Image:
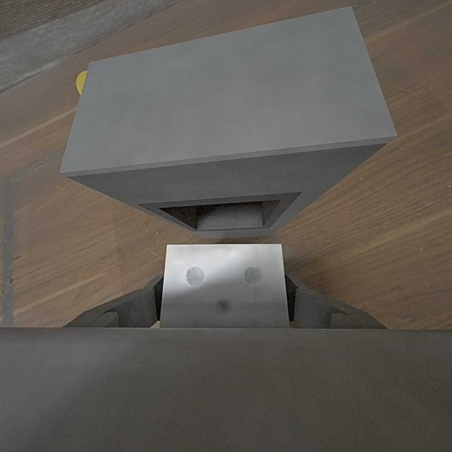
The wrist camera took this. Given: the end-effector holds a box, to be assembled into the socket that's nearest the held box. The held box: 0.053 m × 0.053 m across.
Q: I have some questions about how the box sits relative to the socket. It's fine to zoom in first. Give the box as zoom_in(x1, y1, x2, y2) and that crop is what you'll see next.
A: zoom_in(120, 120, 390, 390)
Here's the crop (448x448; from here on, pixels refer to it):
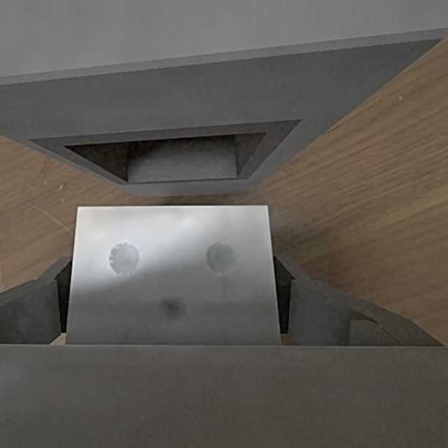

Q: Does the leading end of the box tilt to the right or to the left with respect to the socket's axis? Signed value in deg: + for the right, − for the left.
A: 1

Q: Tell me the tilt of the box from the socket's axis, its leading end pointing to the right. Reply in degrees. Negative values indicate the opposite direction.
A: 1

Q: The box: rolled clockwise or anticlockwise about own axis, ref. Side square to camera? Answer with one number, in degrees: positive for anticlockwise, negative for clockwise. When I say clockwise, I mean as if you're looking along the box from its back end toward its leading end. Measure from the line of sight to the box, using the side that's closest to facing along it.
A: 1

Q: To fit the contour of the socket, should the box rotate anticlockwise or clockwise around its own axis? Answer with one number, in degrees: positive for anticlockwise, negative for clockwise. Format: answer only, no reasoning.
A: 6

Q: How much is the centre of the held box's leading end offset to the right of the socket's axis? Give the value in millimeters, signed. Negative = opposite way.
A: -0.1

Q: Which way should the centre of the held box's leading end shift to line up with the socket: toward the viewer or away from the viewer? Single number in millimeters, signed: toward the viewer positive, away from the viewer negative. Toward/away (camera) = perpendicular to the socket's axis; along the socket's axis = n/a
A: 0.1

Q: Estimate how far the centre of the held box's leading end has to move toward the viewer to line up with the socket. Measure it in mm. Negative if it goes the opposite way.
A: 0.1
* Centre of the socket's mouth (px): (173, 165)
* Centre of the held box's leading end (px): (174, 212)
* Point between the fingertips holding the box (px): (174, 272)
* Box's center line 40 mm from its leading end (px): (174, 327)
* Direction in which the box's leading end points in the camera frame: [0.00, -0.97, 0.23]
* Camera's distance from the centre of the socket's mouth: 9.3 cm
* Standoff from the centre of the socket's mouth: 18.7 mm
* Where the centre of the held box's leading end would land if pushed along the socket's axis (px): (173, 165)
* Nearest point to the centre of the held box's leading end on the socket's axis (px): (174, 212)
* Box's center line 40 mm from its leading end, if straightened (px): (176, 327)
